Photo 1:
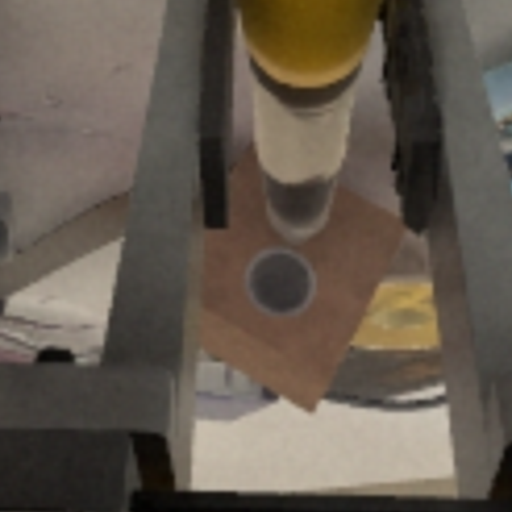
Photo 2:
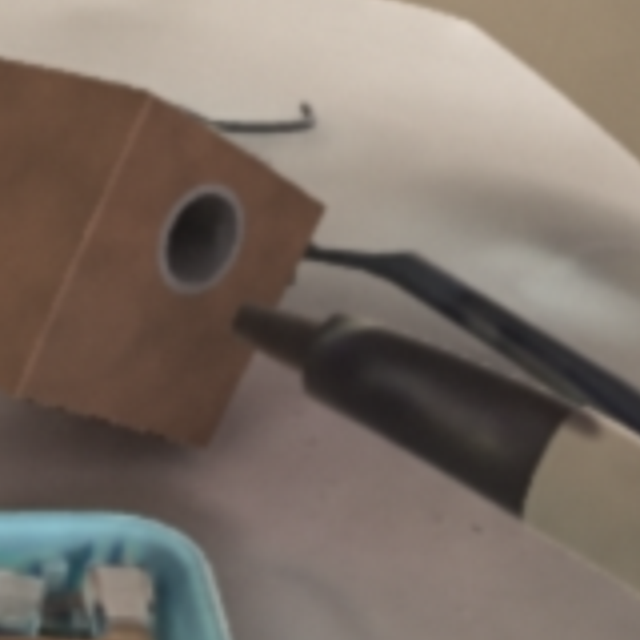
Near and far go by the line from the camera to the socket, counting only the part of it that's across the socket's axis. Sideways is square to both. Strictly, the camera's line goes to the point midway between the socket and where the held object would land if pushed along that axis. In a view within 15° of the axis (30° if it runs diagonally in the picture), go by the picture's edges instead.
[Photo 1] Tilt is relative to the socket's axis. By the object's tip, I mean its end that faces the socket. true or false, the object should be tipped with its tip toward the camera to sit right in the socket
true
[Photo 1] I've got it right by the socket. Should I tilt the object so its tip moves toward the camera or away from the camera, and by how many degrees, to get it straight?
Tip toward the camera, 2°
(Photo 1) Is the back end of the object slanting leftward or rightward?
It slants leftward.
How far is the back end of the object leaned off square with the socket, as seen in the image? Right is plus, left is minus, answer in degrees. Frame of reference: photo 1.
-6°
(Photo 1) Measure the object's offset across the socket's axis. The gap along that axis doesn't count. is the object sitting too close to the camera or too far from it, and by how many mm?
too far from the camera, 8.5 mm
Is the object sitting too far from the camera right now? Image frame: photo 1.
Yes
